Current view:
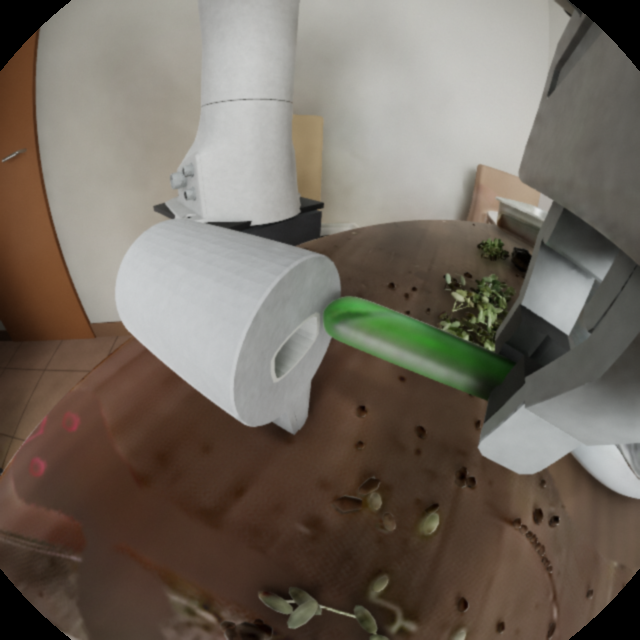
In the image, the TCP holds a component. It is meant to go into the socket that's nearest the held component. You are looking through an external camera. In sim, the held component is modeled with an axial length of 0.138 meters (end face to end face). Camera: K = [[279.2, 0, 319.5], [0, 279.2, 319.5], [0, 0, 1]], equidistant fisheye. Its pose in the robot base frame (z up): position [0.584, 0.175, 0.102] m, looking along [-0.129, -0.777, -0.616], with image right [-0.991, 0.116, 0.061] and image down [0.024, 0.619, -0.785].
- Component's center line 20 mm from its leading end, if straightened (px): [395, 336]
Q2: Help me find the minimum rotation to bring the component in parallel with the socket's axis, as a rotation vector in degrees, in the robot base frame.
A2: [0, 0, 1]
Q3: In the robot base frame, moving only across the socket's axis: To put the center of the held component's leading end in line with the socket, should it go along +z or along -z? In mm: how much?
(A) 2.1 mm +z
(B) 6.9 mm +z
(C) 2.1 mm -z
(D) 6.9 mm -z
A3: D
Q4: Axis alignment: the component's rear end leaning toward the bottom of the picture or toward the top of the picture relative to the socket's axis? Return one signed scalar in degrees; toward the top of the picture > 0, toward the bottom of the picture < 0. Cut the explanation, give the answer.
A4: -1
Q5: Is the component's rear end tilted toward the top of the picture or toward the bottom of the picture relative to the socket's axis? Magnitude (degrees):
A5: Down, 1 deg
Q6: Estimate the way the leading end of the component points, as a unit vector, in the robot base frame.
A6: [0.79, -0.62, 0.00]
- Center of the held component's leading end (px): [328, 309]
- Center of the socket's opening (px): [297, 346]
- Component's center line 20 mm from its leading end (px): [394, 336]
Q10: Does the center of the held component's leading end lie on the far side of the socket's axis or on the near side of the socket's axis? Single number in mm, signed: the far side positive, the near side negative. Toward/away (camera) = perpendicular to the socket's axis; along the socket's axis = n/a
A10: 3.2
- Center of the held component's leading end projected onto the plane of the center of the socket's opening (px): [319, 306]
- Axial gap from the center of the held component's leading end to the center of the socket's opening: 2.7 mm
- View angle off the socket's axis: 66 deg
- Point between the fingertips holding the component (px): [506, 401]
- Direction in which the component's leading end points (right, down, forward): [-0.85, -0.36, 0.37]
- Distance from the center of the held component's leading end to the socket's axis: 13.0 mm
